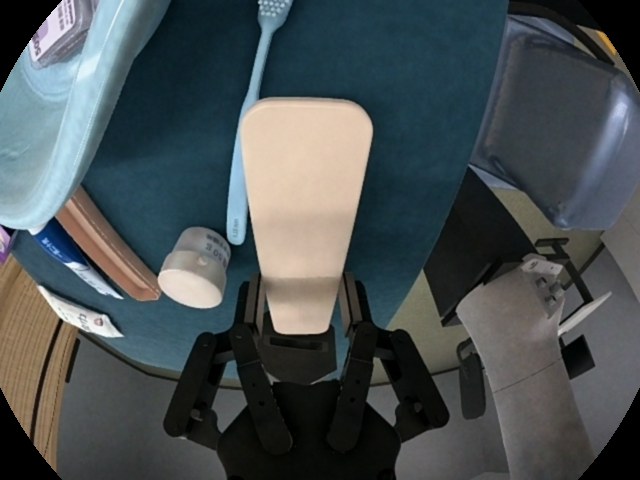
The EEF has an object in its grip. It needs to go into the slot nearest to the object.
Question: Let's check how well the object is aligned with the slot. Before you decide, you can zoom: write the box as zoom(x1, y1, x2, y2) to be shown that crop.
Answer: zoom(190, 180, 450, 440)
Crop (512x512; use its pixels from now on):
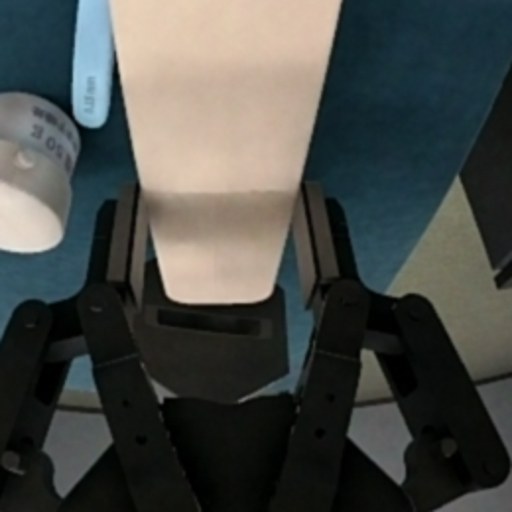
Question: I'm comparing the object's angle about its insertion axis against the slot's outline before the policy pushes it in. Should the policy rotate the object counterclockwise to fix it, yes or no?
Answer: No.
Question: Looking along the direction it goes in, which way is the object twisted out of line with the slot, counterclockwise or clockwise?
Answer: It's twisted 2° counterclockwise out of line.
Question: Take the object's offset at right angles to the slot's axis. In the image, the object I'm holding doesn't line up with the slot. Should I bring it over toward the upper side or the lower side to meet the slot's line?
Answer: lower
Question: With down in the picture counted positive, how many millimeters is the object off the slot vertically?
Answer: -11.2 mm
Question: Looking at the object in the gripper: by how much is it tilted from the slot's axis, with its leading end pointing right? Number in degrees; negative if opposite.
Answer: 15
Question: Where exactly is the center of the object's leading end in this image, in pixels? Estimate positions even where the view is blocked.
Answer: [218, 298]
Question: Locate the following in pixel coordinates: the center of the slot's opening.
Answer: [210, 323]
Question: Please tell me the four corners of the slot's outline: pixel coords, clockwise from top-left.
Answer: [157, 308], [260, 320], [261, 336], [156, 325]
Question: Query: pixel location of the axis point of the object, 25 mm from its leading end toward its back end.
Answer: [219, 278]
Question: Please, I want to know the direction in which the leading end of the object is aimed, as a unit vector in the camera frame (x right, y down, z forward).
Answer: [-0.07, 0.68, 0.73]
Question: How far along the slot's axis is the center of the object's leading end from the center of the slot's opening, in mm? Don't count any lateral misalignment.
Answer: 7.1 mm
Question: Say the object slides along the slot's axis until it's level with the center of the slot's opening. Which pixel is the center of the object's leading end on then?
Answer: [215, 303]
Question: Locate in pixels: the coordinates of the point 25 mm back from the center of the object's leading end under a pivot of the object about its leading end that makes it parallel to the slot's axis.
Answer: [233, 278]
